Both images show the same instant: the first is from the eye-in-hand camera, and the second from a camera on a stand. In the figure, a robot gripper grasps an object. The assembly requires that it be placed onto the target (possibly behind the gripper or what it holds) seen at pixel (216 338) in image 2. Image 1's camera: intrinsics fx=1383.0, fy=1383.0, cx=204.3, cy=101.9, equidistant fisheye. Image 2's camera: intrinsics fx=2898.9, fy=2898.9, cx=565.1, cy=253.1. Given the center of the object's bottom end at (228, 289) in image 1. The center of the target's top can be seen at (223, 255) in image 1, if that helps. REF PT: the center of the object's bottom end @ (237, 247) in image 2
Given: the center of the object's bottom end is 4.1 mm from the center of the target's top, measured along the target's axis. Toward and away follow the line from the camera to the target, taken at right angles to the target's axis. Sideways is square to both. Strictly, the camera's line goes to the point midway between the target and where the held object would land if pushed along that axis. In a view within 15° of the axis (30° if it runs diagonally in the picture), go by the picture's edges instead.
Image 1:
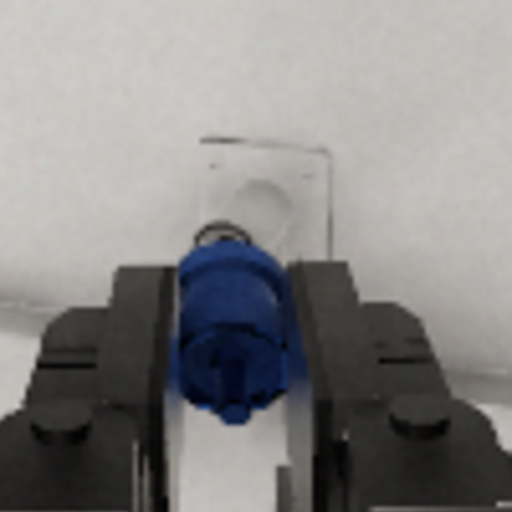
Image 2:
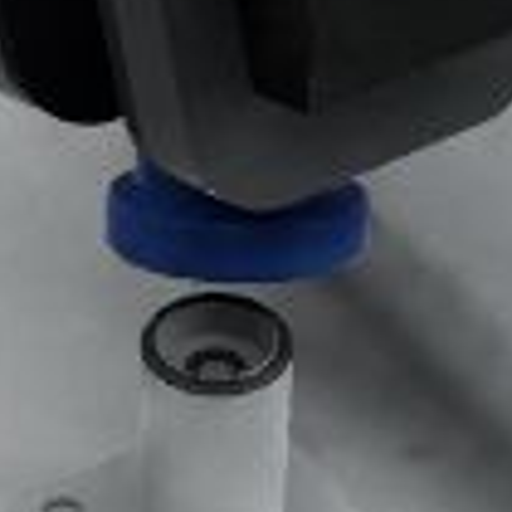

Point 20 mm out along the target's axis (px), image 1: (162, 326)
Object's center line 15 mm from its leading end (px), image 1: (231, 370)
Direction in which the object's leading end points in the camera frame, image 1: [-0.01, -0.48, 0.88]
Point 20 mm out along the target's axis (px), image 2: (228, 40)
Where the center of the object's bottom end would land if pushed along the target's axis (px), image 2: (234, 304)
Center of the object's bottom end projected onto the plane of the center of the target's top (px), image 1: (239, 275)
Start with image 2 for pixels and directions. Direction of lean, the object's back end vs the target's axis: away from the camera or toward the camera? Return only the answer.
Away
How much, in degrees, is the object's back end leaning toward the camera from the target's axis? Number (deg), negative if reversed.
-23
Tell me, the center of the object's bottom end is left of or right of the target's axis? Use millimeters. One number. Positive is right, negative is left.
0.9
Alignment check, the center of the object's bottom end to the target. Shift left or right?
Left
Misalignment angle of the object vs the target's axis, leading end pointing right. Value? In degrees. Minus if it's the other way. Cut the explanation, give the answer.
1
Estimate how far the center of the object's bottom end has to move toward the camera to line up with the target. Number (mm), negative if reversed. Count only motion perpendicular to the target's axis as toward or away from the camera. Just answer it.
3.0
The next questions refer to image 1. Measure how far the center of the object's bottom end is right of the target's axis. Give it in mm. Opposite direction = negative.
3.0
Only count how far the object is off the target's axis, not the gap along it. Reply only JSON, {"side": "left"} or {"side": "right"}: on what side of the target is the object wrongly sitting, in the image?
{"side": "right"}
